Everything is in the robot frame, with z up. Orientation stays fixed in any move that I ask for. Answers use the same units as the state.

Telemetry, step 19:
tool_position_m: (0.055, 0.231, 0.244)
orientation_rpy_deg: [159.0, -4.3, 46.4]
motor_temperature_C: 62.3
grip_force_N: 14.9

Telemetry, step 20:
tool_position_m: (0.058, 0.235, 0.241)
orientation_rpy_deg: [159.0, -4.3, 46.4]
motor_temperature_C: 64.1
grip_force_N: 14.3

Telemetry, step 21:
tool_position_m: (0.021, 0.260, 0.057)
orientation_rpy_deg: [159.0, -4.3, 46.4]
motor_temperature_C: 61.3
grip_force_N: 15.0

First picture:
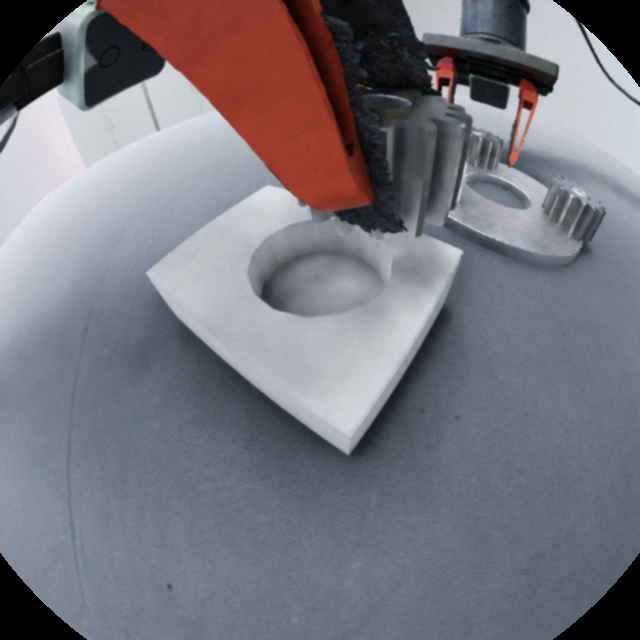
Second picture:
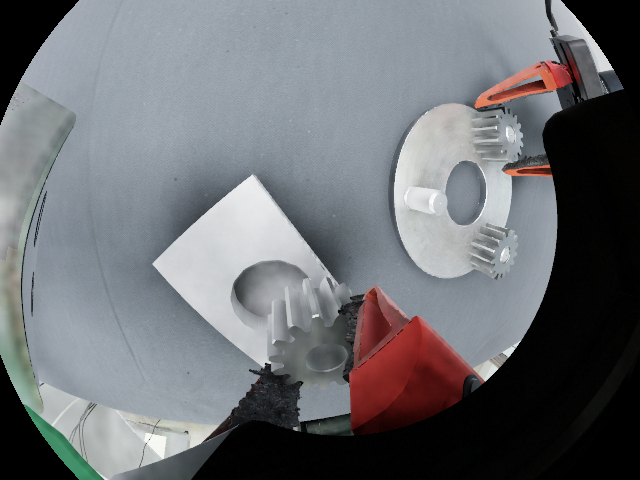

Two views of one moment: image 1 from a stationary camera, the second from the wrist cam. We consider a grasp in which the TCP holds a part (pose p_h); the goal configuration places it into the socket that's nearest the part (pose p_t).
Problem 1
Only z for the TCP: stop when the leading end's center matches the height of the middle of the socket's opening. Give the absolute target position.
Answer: (0.021, 0.260, 0.038)
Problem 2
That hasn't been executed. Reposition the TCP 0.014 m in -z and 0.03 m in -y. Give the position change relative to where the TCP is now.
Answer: (0.000, -0.030, -0.014)
